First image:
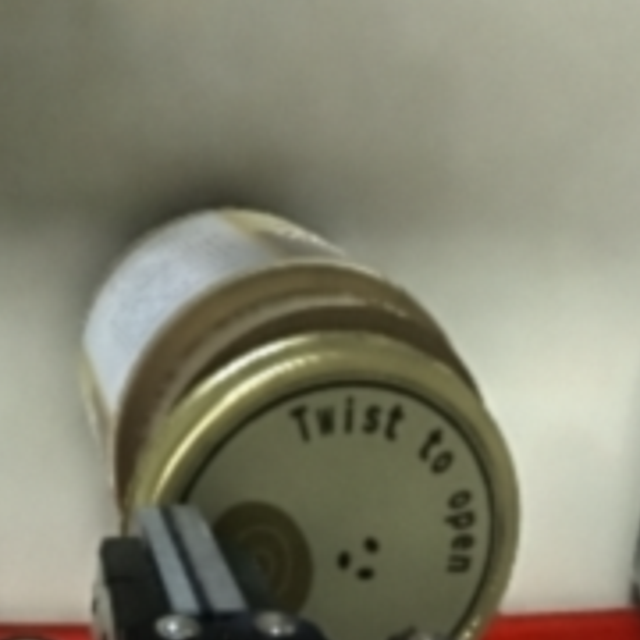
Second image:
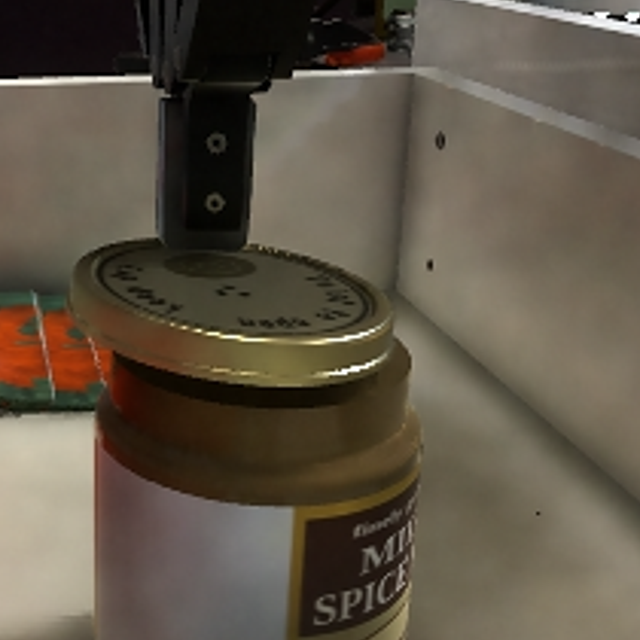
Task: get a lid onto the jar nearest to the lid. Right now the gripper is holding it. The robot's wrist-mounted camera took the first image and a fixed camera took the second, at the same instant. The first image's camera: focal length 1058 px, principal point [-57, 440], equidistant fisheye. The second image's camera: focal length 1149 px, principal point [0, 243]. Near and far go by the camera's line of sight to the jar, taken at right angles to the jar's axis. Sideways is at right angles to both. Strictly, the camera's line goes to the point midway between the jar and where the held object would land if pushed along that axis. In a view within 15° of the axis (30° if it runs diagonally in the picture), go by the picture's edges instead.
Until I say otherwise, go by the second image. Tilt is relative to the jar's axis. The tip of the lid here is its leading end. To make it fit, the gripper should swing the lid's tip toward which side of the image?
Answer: Right

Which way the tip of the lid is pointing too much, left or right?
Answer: It points too much to the left.

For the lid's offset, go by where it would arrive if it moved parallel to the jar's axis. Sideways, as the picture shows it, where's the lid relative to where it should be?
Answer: Too far left

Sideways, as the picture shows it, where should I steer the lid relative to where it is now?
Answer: Further right

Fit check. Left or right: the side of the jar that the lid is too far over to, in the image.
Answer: Left
